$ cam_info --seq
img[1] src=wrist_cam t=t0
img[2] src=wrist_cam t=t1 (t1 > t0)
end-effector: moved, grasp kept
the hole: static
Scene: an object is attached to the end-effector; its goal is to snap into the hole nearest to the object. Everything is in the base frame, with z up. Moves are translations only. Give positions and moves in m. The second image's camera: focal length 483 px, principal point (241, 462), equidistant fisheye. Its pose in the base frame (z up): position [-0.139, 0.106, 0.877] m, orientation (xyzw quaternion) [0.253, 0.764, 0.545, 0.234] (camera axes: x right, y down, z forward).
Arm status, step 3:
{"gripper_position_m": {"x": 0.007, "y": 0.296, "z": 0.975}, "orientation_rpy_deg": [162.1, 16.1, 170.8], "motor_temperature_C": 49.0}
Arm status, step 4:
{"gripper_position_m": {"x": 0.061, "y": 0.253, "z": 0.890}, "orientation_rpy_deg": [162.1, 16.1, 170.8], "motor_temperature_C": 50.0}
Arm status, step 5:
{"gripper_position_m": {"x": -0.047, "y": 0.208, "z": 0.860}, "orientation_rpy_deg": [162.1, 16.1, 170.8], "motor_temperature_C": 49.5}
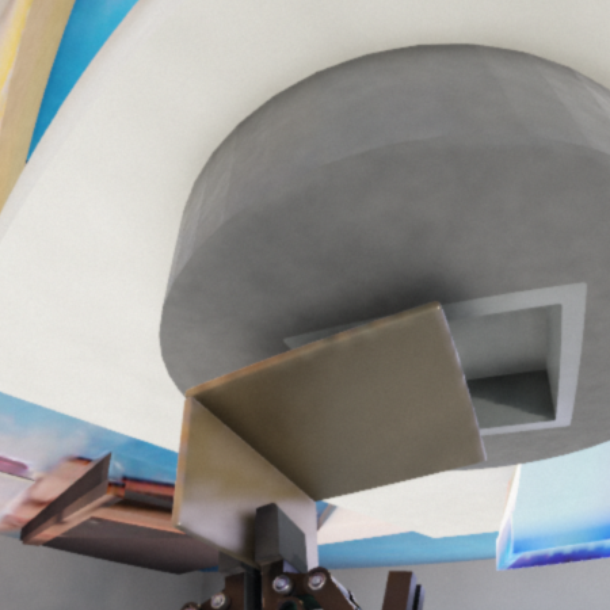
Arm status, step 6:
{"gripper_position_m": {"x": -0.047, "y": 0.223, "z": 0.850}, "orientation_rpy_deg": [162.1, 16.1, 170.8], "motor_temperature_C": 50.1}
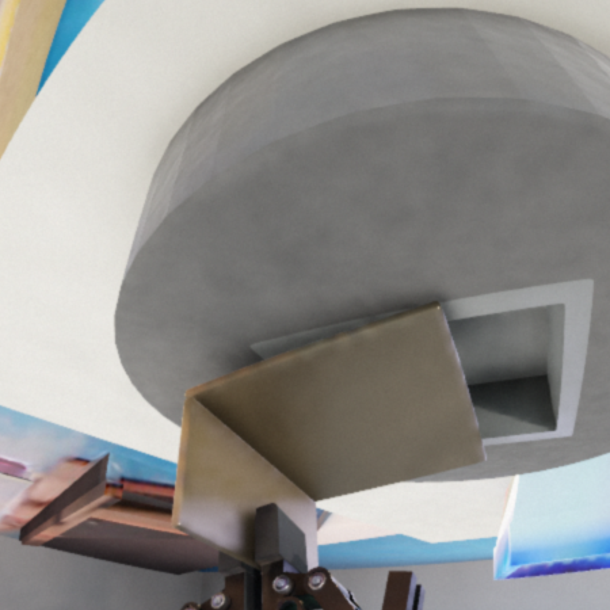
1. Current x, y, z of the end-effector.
{"x": -0.047, "y": 0.223, "z": 0.850}

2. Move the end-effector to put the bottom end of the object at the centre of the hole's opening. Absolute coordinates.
{"x": -0.072, "y": 0.240, "z": 0.839}
